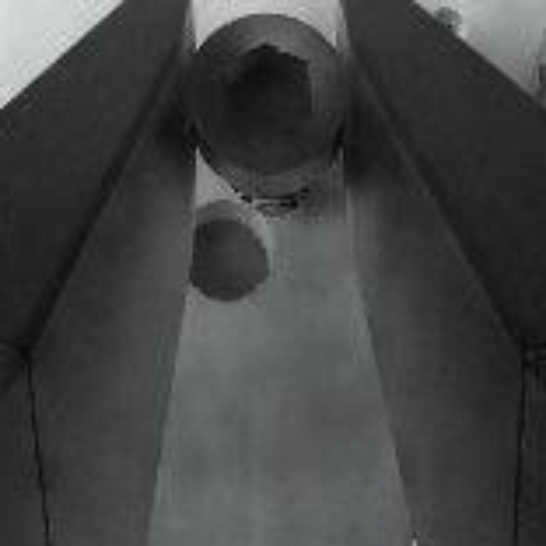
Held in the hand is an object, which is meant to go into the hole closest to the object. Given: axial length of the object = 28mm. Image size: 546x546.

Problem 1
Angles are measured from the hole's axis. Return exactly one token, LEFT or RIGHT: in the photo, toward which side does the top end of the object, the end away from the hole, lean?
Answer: LEFT
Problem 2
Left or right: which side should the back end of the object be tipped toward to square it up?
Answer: Right
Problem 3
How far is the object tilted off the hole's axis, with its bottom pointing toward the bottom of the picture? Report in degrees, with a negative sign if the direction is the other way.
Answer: 0.0
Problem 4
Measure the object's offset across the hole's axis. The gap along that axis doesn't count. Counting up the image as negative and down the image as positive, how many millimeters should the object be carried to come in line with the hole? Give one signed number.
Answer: +6.8 mm
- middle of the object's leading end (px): x=270, y=172
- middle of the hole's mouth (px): x=226, y=248
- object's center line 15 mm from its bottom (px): x=268, y=133
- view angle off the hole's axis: 9.7°
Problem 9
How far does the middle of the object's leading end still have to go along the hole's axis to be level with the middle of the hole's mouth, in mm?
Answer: Can't tell exactly when looking along the axis: about 0 to 13 mm. A look from the side would settle it.
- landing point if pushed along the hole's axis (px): x=269, y=174
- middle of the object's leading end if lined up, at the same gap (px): x=226, y=246
